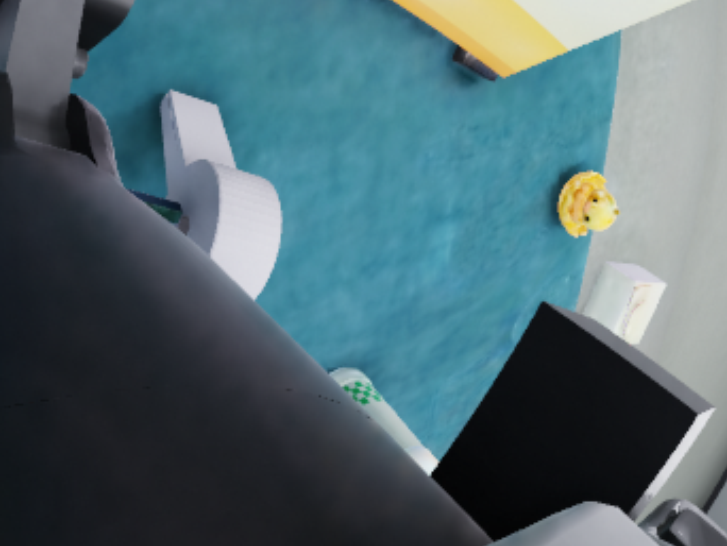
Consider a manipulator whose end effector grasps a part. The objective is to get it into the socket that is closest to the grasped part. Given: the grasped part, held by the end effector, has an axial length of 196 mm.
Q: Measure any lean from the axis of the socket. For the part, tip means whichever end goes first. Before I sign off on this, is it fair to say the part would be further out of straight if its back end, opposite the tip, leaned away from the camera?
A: No
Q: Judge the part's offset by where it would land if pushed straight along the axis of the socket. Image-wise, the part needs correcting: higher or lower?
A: Lower
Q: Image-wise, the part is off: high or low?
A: High
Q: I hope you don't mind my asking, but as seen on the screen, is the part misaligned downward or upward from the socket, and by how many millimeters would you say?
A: Upward, 4.7 mm
